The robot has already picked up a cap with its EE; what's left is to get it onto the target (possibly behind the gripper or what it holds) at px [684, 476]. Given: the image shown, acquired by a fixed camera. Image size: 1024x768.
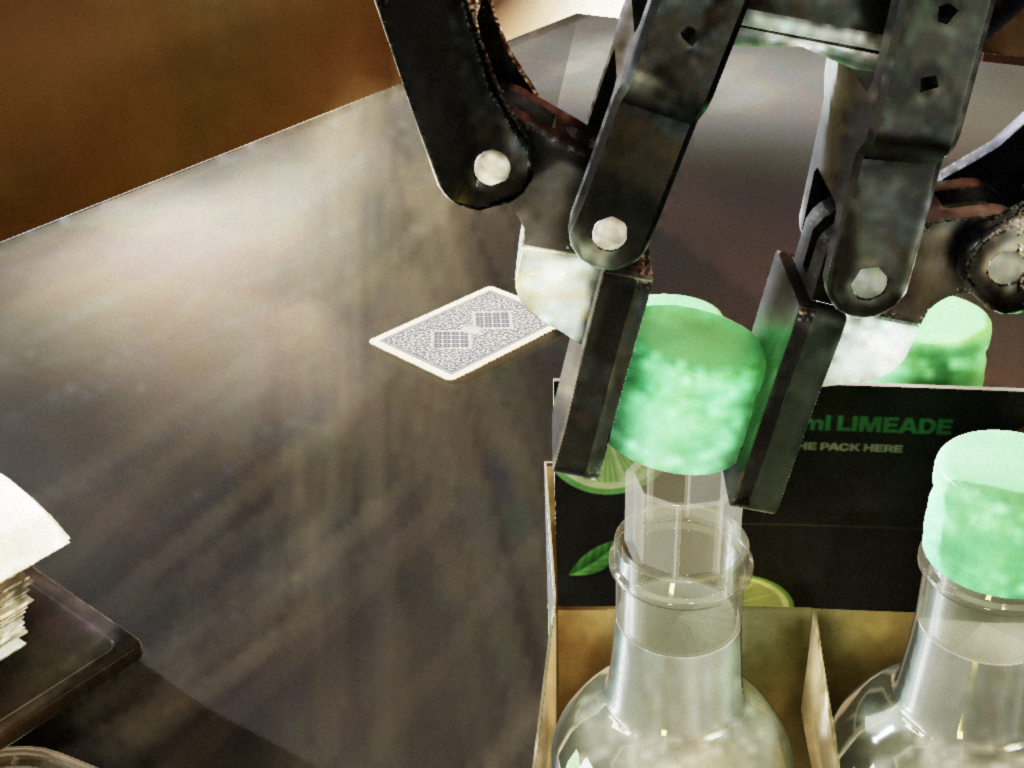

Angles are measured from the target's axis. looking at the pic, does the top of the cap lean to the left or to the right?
right
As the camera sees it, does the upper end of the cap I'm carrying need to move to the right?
No
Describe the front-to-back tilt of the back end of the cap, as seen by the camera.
Leaning away from the camera
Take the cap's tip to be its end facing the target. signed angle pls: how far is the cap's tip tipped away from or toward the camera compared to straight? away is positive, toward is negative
-2°
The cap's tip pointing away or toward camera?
toward
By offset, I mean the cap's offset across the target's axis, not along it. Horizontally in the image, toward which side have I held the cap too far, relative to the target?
The left.
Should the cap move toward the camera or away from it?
away
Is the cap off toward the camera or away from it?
toward
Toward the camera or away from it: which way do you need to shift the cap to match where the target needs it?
Away
